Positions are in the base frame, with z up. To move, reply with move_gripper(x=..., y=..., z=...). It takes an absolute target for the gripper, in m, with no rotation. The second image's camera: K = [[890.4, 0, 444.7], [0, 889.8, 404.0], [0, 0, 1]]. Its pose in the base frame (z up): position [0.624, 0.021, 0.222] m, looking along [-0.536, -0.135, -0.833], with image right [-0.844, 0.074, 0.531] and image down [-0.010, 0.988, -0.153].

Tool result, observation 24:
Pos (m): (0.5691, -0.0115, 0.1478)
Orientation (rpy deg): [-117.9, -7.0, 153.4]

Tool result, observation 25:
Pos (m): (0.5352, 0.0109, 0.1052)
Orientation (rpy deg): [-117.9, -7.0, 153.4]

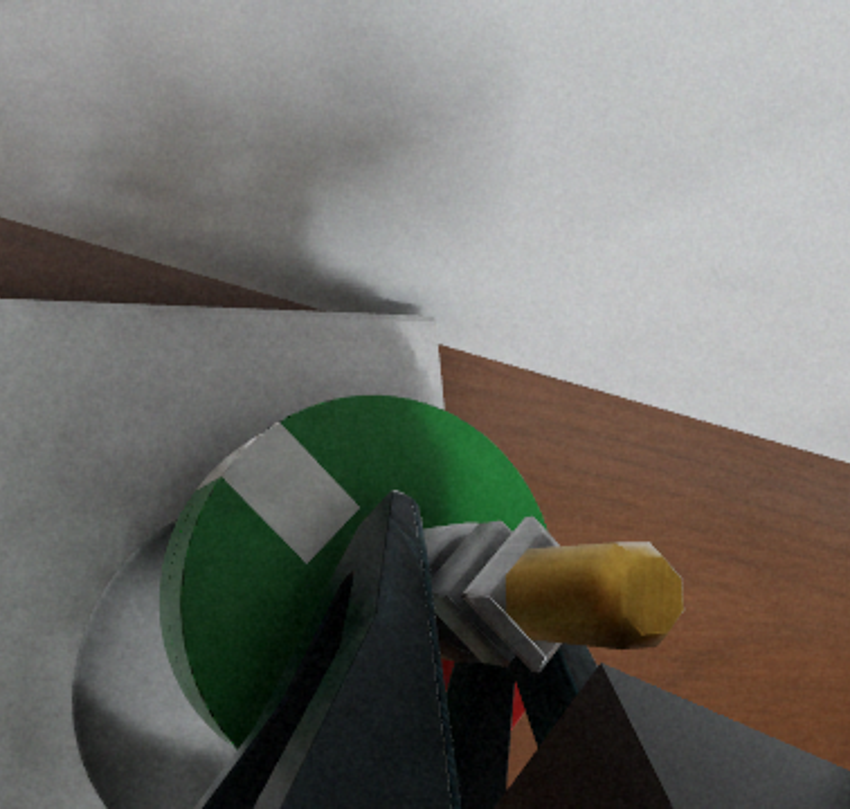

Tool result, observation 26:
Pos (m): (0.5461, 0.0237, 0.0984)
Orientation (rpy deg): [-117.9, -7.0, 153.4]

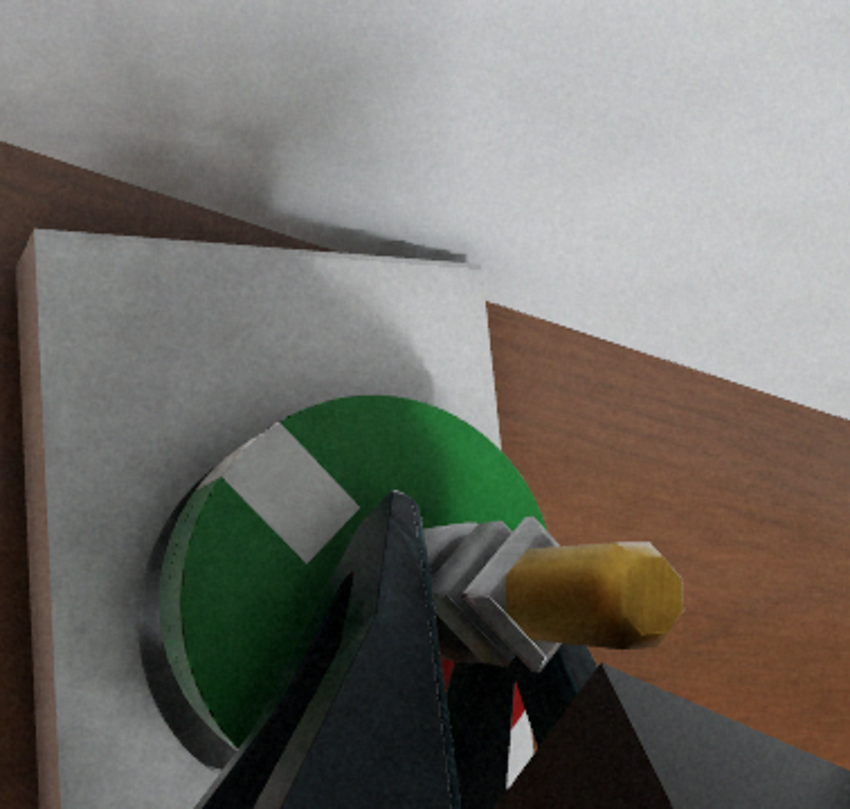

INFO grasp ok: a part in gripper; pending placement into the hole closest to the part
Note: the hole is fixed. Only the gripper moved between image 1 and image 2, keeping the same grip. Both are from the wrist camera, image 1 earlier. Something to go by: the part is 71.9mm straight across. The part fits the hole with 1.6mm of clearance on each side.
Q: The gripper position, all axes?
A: (0.5461, 0.0237, 0.0984)
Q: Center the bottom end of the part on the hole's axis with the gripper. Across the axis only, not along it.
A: move_gripper(x=0.5472, y=0.0276, z=0.0984)
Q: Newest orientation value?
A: [-117.9, -7.0, 153.4]
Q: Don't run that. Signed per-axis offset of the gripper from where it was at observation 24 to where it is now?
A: (-0.0230, 0.0352, -0.0494)
